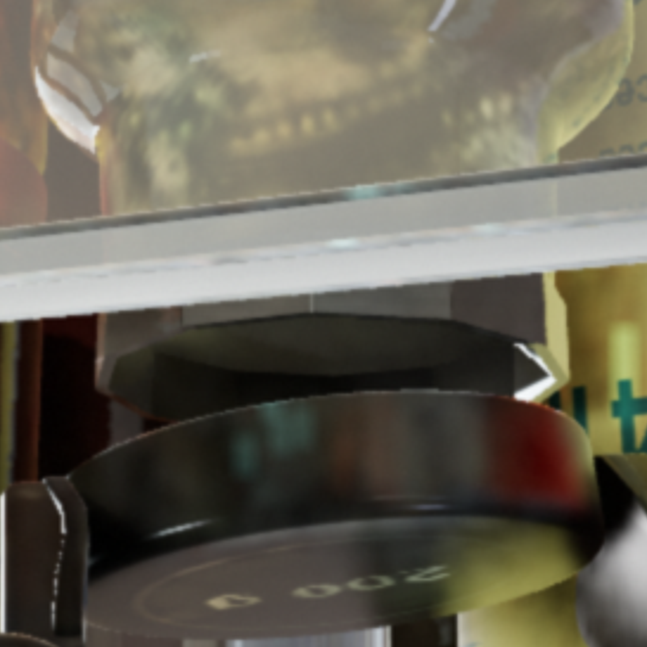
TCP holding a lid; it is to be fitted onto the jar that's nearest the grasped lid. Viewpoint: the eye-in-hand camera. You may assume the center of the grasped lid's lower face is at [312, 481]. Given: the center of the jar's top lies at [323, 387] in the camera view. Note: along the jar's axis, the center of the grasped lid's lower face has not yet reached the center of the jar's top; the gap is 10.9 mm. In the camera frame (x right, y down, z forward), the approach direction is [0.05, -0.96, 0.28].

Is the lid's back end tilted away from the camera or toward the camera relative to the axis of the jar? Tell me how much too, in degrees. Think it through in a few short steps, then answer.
If it were straight, the lid would be seen about 78° from end-on
It's seen about 74° from end-on
Its back end leans 78 - 74 = 4° toward the camera, so its leading end points away from the camera
Answer: 4° toward
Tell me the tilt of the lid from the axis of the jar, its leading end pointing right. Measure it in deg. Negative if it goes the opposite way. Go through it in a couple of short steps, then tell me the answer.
Leading end at [312, 481]
10 mm back along its center line: [325, 569]
If it were straight, that would be at [312, 571]
The difference has a component of 12.7 px right
At about 9.31 px/mm, that's 12.7 / 9.31 = 1.4 mm
Its back end leans asin(1.4 / 10) = 8° that way, so its leading end points left
Answer: -8
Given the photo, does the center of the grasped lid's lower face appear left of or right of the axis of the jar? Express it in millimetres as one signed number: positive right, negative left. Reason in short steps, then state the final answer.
Leading end at [312, 481], jar at [323, 387]
Gap along the axis ≈ 10.9 mm
Pushed straight on, it lands at [313, 387]
Its miss has a component of 10.7 px left
Scale that way ≈ 8.98 px/mm
Offset = 10.7 / 8.98 = 1.2 mm
Answer: -1.2
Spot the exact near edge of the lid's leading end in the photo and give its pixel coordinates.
[309, 394]
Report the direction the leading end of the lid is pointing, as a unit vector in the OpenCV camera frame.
[-0.07, -0.93, 0.36]
